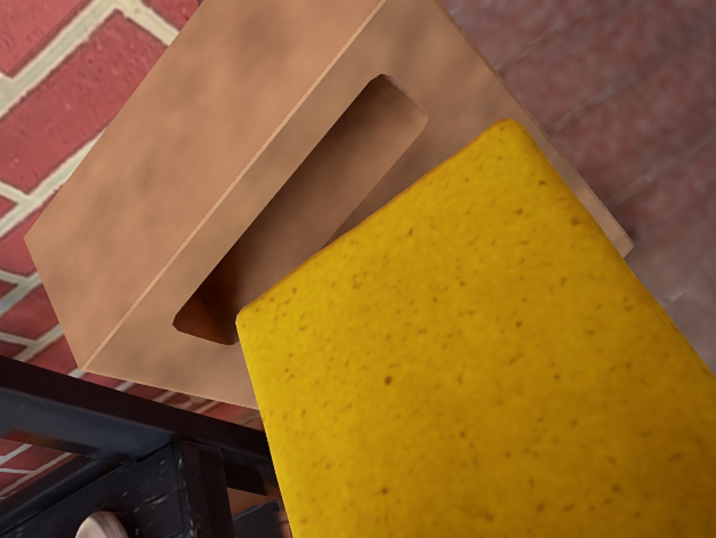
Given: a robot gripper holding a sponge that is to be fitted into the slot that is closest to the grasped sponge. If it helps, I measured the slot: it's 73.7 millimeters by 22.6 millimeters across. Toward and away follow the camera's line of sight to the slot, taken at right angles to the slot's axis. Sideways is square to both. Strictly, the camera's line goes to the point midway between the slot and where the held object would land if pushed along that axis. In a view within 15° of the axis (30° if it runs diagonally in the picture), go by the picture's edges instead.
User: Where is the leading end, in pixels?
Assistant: [383, 236]
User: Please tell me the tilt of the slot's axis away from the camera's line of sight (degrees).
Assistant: 47 degrees
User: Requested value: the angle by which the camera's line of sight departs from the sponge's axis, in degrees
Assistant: 50 degrees
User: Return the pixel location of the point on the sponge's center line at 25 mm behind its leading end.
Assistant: [427, 325]
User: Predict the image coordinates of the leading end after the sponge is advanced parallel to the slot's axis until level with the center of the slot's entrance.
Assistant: [341, 191]
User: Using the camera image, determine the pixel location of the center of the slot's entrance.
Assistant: [301, 220]
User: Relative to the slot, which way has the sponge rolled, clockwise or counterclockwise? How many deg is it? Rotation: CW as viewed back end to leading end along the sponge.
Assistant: Clockwise, 5 degrees
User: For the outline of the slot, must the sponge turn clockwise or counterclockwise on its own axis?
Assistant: Counterclockwise
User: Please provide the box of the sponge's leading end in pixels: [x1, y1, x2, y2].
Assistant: [230, 107, 540, 341]
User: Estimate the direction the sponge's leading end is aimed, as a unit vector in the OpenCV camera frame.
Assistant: [-0.32, -0.72, 0.62]
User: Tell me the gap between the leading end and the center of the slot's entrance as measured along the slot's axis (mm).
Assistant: 17.8 mm
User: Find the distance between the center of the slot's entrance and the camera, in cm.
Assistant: 16.7 cm
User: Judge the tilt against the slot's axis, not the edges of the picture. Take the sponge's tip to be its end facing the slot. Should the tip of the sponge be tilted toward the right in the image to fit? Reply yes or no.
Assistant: no
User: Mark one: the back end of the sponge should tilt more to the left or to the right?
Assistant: right
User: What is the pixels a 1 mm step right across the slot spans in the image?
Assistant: 4.4
